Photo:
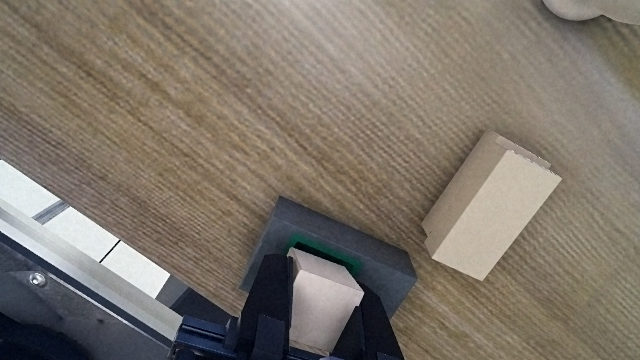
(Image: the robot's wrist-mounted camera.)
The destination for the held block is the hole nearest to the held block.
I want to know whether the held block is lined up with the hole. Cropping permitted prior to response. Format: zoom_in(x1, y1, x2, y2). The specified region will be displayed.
zoom_in(220, 190, 370, 340)
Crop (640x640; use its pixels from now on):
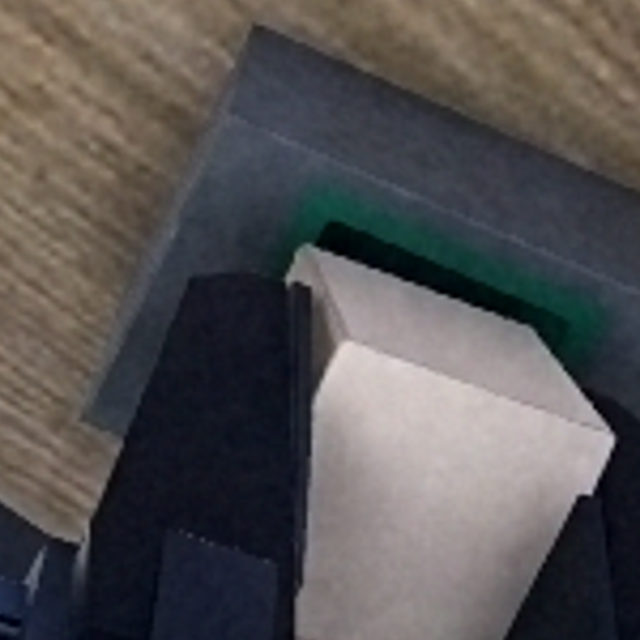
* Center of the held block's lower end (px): [370, 402]
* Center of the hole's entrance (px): [395, 371]
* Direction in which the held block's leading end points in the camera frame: [-0.21, -0.12, 0.97]
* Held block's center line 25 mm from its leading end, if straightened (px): [359, 557]
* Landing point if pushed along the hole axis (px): [372, 371]

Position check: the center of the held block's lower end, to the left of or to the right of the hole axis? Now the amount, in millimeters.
Left, 2.7 mm

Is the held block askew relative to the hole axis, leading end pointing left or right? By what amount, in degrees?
Left, 12 degrees

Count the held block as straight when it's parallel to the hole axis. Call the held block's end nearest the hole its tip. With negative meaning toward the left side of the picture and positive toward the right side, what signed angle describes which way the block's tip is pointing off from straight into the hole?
-12°

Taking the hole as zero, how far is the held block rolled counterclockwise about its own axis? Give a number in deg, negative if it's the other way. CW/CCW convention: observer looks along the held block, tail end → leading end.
0

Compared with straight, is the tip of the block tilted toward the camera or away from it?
The tip is tilted 14° away from the camera.

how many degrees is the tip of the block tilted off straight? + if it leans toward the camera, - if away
-14°

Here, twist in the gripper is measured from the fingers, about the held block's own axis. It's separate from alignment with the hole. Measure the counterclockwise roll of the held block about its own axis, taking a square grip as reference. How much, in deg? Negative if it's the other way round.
-1

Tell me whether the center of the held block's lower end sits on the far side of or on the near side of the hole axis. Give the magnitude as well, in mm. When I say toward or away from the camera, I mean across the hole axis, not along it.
Far side, 0.2 mm

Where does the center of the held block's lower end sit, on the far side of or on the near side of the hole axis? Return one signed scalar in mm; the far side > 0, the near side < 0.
0.2
